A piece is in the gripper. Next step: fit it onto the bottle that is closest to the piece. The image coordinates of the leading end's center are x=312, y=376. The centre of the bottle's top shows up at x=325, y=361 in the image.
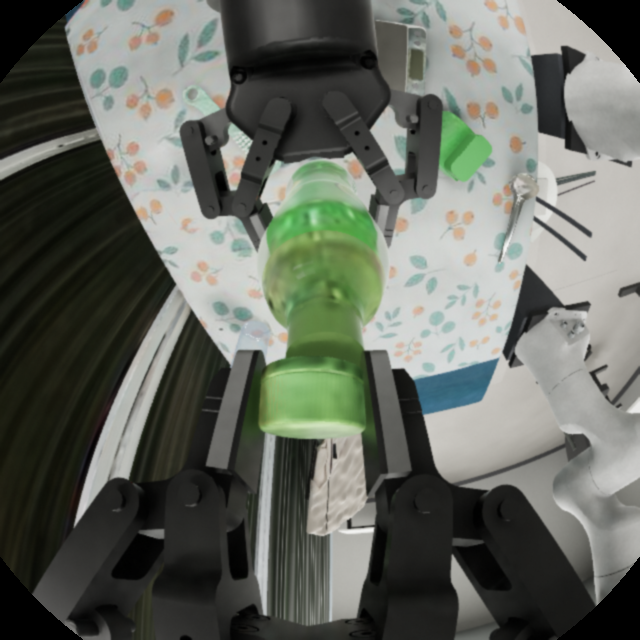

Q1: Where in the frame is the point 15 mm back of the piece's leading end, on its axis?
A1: x=312, y=426
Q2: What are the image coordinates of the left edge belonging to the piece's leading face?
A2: x=262, y=375
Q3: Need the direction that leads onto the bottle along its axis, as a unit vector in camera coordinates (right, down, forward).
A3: [0.00, -0.66, 0.75]
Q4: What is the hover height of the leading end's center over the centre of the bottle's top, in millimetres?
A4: 6.1 mm
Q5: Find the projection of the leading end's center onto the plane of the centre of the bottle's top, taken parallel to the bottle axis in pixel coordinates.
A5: x=313, y=361
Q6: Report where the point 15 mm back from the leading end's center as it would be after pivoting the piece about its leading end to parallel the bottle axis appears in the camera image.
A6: x=311, y=421
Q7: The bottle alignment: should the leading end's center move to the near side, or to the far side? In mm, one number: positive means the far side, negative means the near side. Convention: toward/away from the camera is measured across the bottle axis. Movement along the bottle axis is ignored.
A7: -0.2
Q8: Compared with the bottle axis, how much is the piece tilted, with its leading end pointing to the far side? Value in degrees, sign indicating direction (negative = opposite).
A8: -16
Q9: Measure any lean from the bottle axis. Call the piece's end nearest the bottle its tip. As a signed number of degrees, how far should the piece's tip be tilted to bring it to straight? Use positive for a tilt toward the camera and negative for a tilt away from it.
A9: -16°
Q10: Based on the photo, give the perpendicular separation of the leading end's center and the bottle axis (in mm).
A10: 3.9 mm
